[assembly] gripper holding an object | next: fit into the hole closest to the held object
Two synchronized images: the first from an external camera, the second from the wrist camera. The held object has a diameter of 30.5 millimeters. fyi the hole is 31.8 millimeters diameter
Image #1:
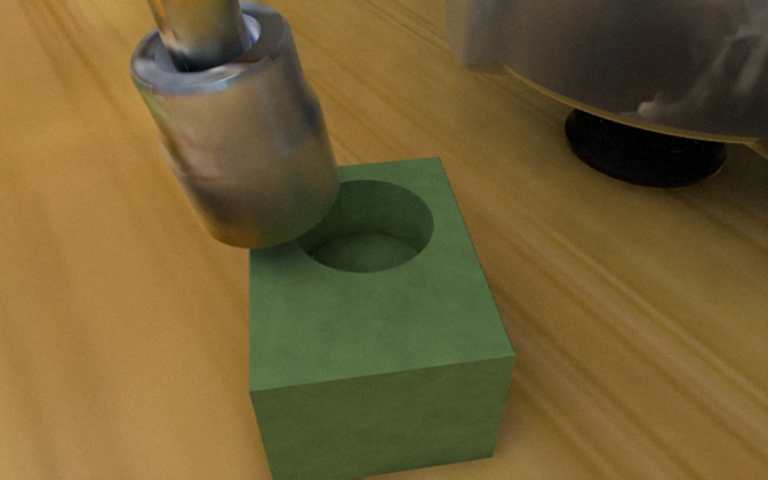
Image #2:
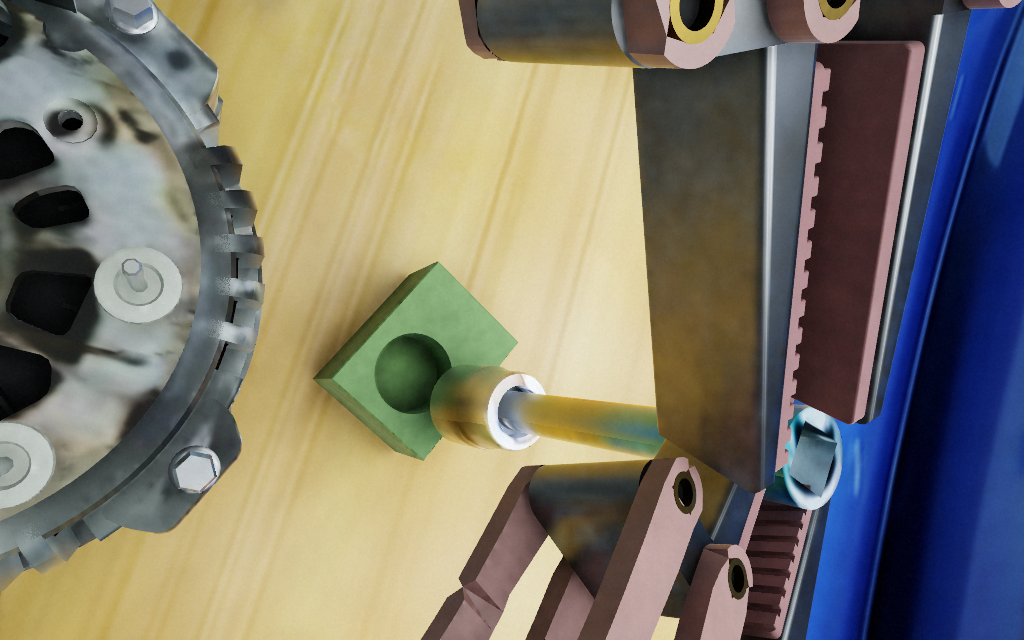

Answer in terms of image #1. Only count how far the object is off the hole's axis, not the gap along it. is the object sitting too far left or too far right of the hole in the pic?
too far left
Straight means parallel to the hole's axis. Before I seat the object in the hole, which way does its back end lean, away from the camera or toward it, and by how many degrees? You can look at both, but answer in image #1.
Toward the camera, by 5 degrees.
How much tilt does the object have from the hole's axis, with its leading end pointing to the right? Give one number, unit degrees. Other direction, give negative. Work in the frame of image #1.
9
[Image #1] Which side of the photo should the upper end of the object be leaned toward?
The right.
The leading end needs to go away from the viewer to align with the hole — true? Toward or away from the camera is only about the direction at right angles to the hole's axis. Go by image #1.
Yes
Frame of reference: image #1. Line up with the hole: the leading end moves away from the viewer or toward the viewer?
Away
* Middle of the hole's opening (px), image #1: (363, 222)
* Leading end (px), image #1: (269, 194)
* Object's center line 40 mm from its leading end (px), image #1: (198, 18)
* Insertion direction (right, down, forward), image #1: [0.00, 0.73, 0.68]
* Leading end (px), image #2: (463, 403)
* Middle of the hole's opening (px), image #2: (414, 373)
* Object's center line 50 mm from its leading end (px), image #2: (544, 415)
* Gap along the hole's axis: 12 mm
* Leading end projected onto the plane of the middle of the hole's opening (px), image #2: (452, 402)
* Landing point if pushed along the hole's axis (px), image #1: (276, 237)
